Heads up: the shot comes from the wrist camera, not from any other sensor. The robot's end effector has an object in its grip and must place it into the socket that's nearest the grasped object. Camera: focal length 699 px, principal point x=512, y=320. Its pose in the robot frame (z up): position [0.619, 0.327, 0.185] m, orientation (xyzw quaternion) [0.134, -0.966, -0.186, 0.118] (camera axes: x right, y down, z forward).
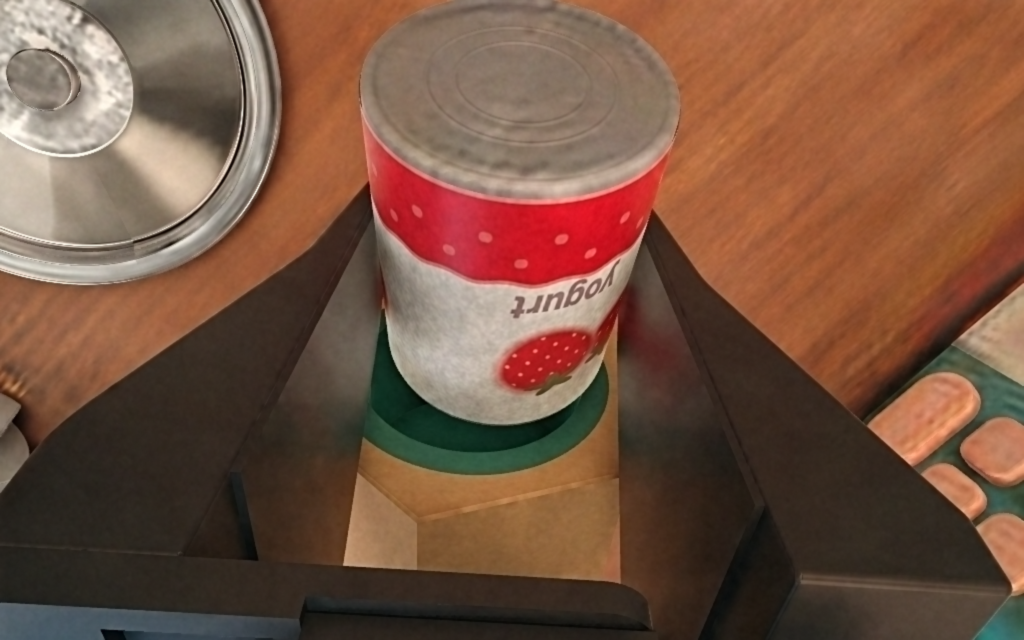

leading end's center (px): x=497, y=331
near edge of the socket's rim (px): x=465, y=452
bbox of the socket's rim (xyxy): [361, 303, 582, 452]
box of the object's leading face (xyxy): [390, 252, 602, 426]
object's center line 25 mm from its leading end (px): x=505, y=252
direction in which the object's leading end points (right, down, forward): [-0.07, 0.59, 0.80]
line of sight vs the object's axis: 36°
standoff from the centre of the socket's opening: 10.8 mm
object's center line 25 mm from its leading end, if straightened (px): x=507, y=228
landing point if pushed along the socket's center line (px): x=494, y=370
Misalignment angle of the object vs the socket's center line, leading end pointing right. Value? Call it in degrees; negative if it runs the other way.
0
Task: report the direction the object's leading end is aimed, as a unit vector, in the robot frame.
[-0.28, 0.82, -0.50]
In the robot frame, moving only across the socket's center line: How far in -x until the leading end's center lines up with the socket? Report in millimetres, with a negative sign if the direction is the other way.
-4.4
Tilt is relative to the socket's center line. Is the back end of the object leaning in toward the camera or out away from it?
toward
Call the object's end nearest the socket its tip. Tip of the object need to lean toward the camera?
Yes
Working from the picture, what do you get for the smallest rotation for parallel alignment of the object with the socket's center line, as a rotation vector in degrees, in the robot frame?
[16, 4, -3]
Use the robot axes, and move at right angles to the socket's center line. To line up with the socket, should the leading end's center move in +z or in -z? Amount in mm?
0.9 mm -z
